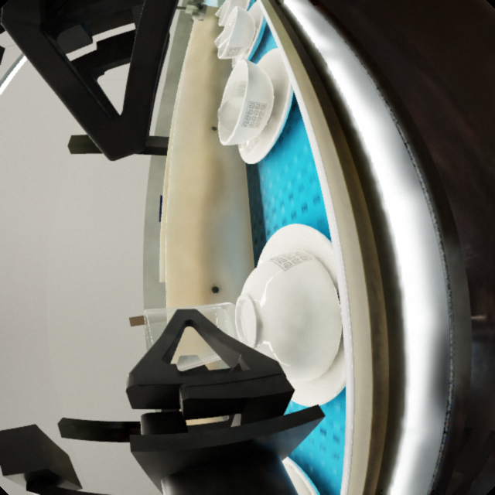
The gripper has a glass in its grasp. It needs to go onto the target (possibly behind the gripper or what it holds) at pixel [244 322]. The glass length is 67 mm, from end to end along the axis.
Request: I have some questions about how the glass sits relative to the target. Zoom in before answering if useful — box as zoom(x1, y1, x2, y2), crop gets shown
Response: zoom(110, 230, 300, 420)
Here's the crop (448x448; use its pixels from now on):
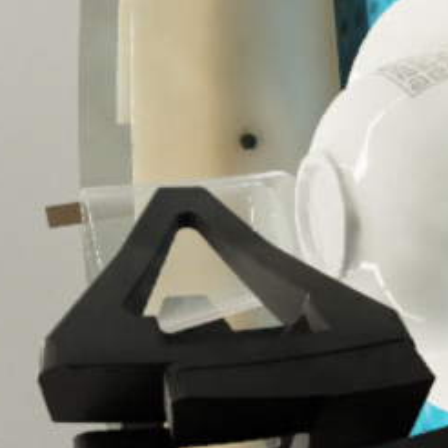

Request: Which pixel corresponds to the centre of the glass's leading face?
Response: (295, 229)

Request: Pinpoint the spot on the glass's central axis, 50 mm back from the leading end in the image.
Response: (148, 259)

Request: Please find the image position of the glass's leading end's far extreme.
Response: (273, 231)

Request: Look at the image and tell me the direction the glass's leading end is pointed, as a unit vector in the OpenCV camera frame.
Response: [0.86, -0.06, 0.50]

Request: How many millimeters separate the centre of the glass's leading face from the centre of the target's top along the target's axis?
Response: 7 mm

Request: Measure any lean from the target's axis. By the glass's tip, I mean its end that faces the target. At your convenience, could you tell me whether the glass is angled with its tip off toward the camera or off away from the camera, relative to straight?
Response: Away

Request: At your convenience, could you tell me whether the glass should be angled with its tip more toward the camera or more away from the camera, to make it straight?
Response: Toward

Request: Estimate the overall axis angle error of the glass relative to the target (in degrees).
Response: 9°
